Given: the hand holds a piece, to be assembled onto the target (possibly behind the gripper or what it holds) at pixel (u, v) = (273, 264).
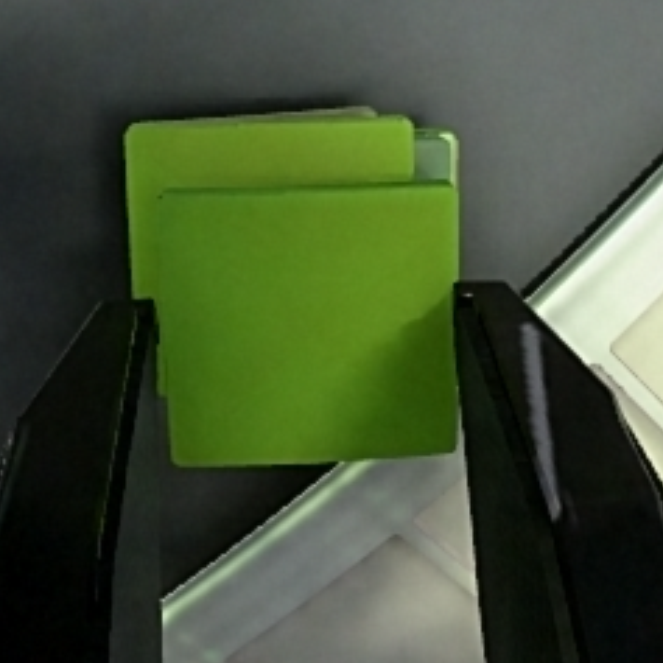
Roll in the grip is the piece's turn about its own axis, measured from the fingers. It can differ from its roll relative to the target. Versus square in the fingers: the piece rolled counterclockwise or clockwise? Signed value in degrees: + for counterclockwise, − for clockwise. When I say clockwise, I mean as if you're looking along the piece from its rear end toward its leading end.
1
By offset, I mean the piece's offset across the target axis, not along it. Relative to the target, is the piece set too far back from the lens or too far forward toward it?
Too far back from the lens, 6 mm.
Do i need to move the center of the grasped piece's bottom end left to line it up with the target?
yes
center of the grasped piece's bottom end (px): (310, 322)
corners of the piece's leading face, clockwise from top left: (159, 187), (452, 178), (451, 440), (174, 452)
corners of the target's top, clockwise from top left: (122, 125), (414, 117), (418, 387), (139, 398)
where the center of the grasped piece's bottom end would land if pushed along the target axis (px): (309, 317)
